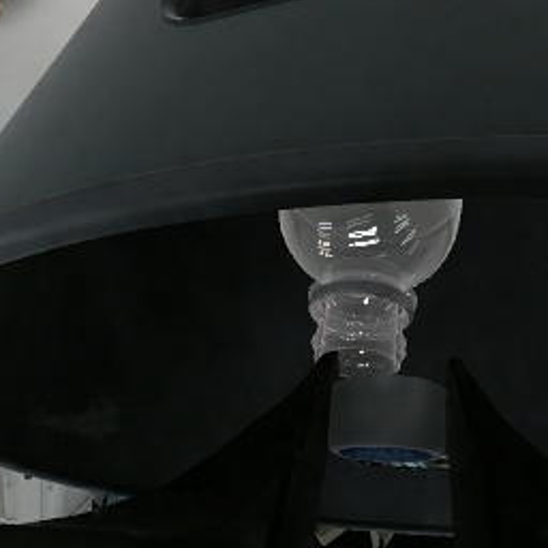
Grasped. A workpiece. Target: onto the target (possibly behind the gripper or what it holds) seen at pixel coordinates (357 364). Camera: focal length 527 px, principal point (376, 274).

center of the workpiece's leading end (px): (388, 391)
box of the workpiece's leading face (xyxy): [331, 374, 446, 404]
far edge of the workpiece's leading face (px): (386, 404)
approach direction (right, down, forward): [0.05, -0.85, 0.52]
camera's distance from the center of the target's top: 15.2 cm
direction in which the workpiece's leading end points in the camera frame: [0.05, -0.89, 0.46]
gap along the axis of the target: 8.3 mm
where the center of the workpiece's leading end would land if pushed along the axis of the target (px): (389, 362)
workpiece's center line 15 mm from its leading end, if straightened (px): (386, 448)

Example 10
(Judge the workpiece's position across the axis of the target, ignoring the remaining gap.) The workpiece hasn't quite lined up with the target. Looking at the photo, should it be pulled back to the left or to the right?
It should be pulled back to the left.

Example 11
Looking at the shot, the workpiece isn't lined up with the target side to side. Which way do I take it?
Left

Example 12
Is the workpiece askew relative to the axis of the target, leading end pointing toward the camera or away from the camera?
toward

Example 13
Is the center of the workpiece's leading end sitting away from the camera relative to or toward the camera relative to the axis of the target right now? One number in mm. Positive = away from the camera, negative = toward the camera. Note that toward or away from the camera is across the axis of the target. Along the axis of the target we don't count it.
-3.3
